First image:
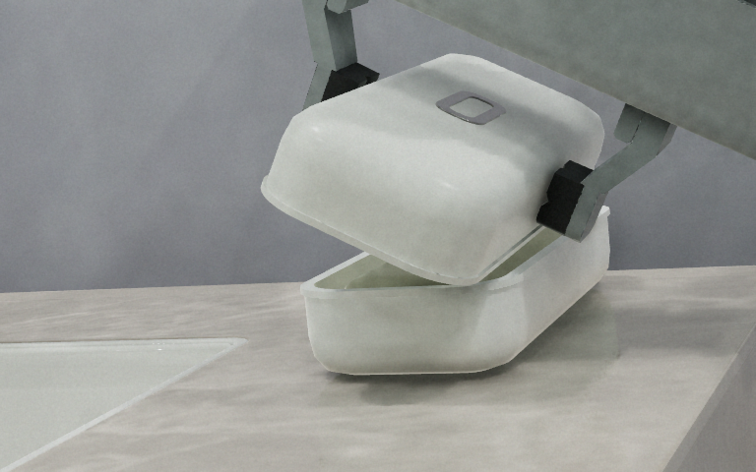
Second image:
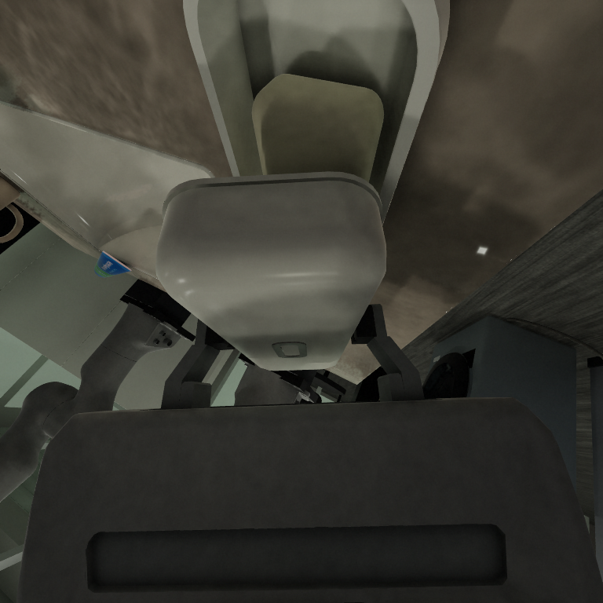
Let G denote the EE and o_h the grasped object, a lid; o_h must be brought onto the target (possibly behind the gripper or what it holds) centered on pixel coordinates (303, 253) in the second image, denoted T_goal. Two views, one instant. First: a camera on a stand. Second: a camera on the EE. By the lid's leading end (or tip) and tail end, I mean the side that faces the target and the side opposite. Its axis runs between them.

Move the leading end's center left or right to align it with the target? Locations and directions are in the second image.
left

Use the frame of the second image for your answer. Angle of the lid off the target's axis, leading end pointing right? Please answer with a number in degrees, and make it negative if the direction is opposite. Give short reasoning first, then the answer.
Leading end at x=290, y=301
20 mm back along its center line: x=290, y=336
If it were straight, that would be at x=272, y=332
The difference has a component of 17.7 px right
At about 1.94 px/mm, that's 17.7 / 1.94 = 9.1 mm
Its tail end leans asin(9.1 / 20) = 27° that way, so its leading end points left
Answer: -27

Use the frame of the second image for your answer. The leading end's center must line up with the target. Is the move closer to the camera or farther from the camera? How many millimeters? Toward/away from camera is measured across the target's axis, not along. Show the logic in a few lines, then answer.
The second image: leading end at x=290, y=301, target at x=303, y=253
The first image: leading end at x=440, y=188, target at x=458, y=244
Let g be the gap along the axis, d the offset away from the second image's camera, and s the offset to the right in the second image
s ≈ 6.8 mm
In the second image it looks 25.6 mm out along the axis: 0.84 g + 0.54 d - 0.02 s = 25.6
In the first image it looks 17.5 mm out along the axis: 0.99 g - 0.12 d - 0.09 s = 17.5
Solving: g = 20.3 mm, d = 16.2 mm
Answer: closer, 16.2 mm
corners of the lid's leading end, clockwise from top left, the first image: x=240, y=192, x=425, y=108, x=597, y=185, x=460, y=297
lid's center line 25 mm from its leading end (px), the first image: x=469, y=114
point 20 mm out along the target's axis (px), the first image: x=452, y=182
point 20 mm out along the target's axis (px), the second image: x=285, y=283
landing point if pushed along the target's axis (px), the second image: x=306, y=273
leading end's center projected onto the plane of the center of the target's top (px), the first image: x=446, y=254

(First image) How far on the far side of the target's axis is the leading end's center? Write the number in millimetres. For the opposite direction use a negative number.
-17.0

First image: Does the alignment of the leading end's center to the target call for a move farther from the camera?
yes
